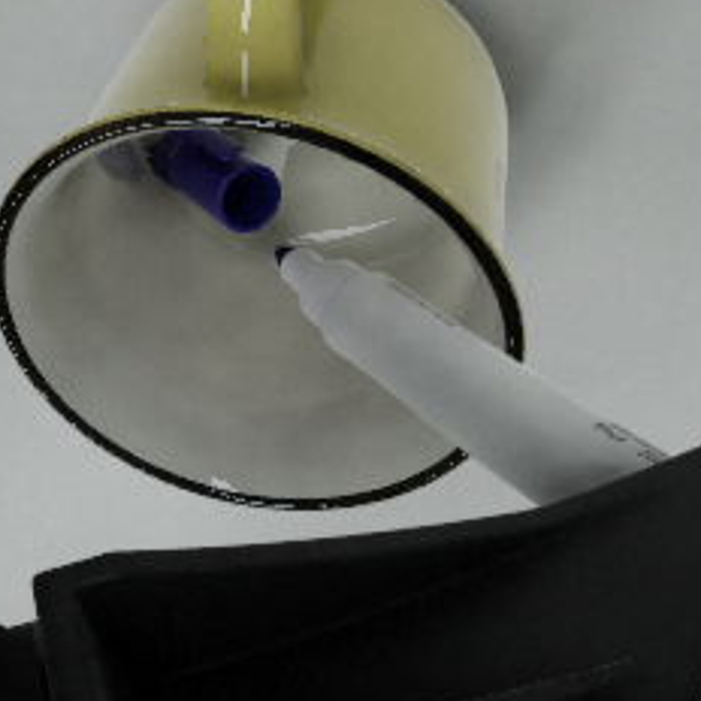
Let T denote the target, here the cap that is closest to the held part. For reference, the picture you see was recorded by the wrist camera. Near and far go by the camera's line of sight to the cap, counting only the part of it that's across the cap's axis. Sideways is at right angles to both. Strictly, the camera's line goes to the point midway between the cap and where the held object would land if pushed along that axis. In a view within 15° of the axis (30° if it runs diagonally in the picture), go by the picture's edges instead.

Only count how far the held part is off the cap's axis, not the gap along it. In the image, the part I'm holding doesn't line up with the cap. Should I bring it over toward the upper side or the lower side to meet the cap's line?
upper
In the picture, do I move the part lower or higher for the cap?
Move it higher in the picture.
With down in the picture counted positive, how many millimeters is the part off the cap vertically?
5.1 mm
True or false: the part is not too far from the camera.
True
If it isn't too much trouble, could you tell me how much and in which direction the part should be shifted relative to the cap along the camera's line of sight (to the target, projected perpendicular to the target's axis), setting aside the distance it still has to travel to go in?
6.8 mm away from the camera
